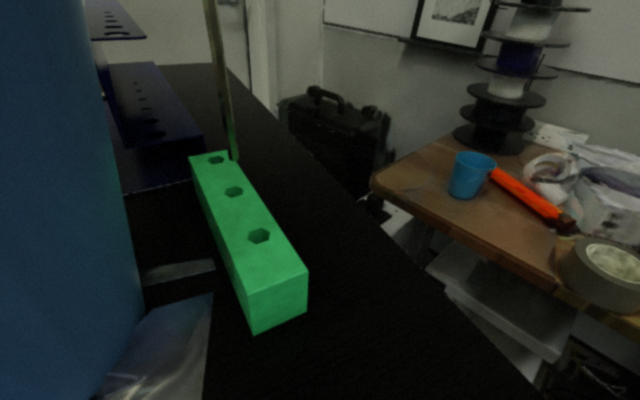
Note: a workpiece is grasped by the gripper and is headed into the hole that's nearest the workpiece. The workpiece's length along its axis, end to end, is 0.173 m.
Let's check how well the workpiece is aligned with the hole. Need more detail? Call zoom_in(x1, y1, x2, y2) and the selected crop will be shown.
zoom_in(170, 100, 320, 250)
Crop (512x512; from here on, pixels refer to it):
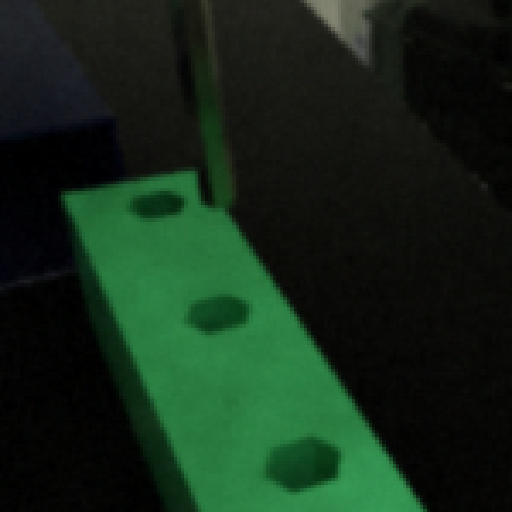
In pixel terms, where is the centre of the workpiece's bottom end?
(219,204)
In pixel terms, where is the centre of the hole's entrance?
(218,313)
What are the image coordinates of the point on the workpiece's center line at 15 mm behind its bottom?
(207,93)
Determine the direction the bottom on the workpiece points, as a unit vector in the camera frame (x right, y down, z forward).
[-0.07, 0.81, 0.58]
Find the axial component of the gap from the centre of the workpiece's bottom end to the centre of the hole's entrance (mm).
15.1
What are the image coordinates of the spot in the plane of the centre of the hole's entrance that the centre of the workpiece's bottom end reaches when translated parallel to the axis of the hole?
(231,300)
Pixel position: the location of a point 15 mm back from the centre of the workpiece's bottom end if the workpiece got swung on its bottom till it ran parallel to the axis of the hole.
(204,94)
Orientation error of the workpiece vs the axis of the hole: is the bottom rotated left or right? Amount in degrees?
2 degrees left
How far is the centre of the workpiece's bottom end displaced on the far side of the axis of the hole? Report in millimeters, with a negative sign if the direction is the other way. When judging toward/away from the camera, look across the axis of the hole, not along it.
2.8
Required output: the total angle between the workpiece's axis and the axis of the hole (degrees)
2
